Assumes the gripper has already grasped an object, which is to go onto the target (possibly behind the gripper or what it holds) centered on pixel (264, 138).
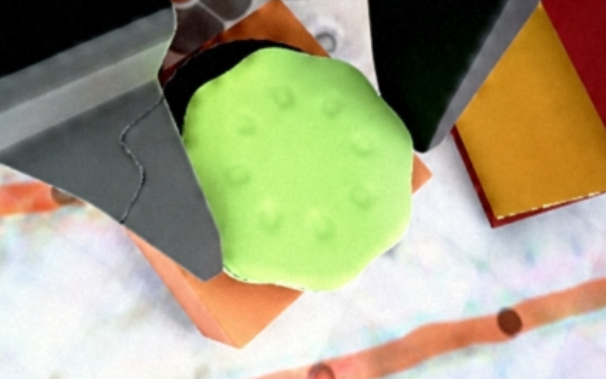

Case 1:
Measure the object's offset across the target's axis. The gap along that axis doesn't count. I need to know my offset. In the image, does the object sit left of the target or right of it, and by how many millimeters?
Right of it, 4.0 mm
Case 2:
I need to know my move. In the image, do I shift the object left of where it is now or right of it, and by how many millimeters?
Left of it, 4.0 mm
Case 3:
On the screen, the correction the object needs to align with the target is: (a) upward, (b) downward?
(a) upward
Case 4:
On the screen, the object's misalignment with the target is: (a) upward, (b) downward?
(b) downward
